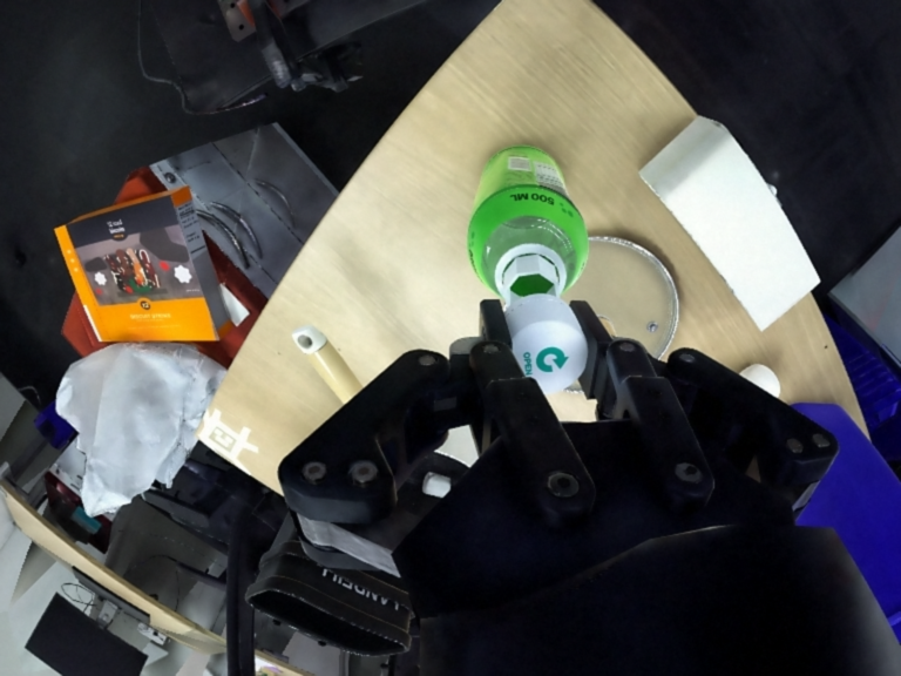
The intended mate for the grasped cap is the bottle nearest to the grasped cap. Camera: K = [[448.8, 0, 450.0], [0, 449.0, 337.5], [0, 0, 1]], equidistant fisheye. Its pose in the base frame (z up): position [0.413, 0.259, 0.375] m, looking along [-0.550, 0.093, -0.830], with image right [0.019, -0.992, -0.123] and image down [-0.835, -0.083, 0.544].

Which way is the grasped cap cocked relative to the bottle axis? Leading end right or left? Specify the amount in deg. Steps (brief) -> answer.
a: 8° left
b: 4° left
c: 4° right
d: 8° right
Leading end at (536, 329)
20 mm back along its center line: (546, 359)
If it were straight, that would be at (539, 361)
The difference has a component of 8.0 px right
At about 3.0 px/mm, that's 8.0 / 3.0 = 2.7 mm
Its rear end leans asin(2.7 / 20) = 8° that way, so its leading end points left
So: a
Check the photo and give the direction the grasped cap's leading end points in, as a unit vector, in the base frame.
[-0.06, 0.13, -0.99]
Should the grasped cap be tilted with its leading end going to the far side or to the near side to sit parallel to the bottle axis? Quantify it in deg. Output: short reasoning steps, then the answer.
Leading end at (536, 329)
20 mm back along its center line: (546, 359)
If it were straight, that would be at (539, 361)
The difference has a component of 1.6 px to the near side
At about 2.44 px/mm, that's 1.6 / 2.44 = 0.7 mm
Its rear end leans asin(0.7 / 20) = 2° that way, so its leading end points to the far side
So: Near side, 2°
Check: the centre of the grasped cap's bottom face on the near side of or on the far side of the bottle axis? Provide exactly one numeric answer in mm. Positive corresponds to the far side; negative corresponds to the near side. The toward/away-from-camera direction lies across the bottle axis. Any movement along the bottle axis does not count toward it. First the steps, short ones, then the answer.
Leading end at (536, 329), bottle at (532, 296)
Gap along the axis ≈ 25.5 mm
Pushed straight on, it lands at (534, 297)
Its miss has a component of 0.9 px to the far side
Scale that way ≈ 2.12 px/mm
Offset = 0.9 / 2.12 = 0.4 mm
So: 0.4
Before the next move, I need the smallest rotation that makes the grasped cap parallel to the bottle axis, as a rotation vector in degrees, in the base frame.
[-7, -3, 0]
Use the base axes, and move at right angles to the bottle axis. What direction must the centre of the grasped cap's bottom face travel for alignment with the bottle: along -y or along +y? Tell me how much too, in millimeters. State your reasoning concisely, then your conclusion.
Move right ≈ -0.8 mm, along [0.18, -0.98, 0.00]
Move to the far side ≈ -0.4 mm, along [-0.98, -0.18, 0.00]
y: -0.8 × -0.98 + -0.4 × -0.18 = 0.9 mm
So: +y, 0.9 mm
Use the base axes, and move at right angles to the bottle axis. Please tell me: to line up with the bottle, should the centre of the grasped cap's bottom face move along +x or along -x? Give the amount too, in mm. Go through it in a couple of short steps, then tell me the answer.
Move right ≈ -0.8 mm, along [0.18, -0.98, 0.00]
Move to the far side ≈ -0.4 mm, along [-0.98, -0.18, 0.00]
x: -0.8 × 0.18 + -0.4 × -0.98 = 0.2 mm
So: +x, 0.2 mm
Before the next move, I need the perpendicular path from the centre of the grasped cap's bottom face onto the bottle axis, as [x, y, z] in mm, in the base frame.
[0.3, 0.9, 0.0]
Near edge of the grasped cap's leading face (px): (534, 293)
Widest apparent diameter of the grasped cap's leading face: 80 px
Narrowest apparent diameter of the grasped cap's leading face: 68 px
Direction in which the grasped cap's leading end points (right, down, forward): [0.00, -0.50, 0.86]
